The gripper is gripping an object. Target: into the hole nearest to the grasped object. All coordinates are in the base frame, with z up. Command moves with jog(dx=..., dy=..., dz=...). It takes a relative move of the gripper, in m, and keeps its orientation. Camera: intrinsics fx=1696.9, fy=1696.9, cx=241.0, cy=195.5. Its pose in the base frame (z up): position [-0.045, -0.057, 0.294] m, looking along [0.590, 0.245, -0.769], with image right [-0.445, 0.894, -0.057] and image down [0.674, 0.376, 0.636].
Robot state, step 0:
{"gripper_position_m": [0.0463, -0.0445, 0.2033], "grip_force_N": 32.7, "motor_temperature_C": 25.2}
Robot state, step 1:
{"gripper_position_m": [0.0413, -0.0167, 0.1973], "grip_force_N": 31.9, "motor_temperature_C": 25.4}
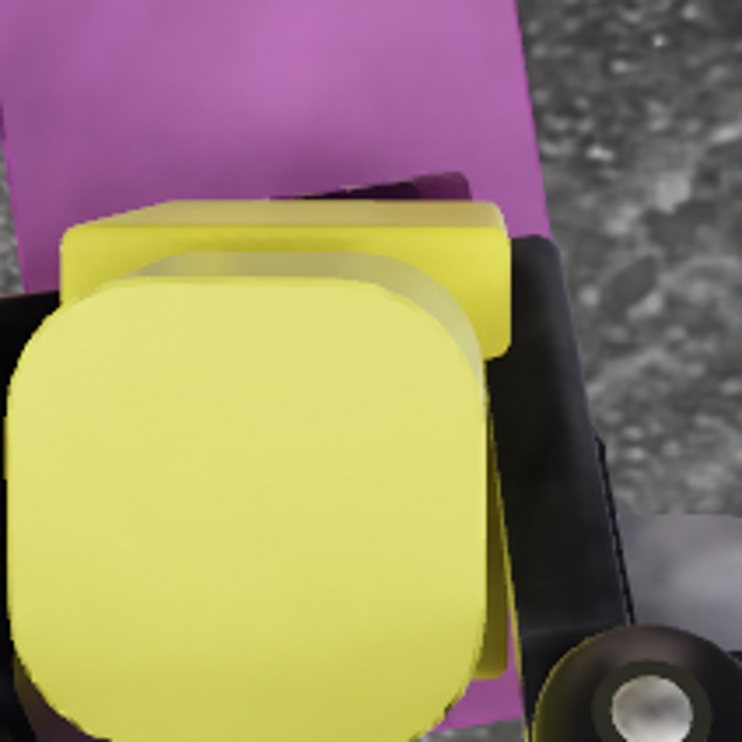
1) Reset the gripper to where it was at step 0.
jog(dx=0.0050, dy=-0.0278, dz=0.0060)

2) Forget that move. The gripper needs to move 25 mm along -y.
jog(dx=0.0000, dy=-0.0250, dz=0.0000)

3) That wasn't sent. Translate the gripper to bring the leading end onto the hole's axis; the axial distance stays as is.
jog(dx=0.0004, dy=0.0001, dz=0.0004)
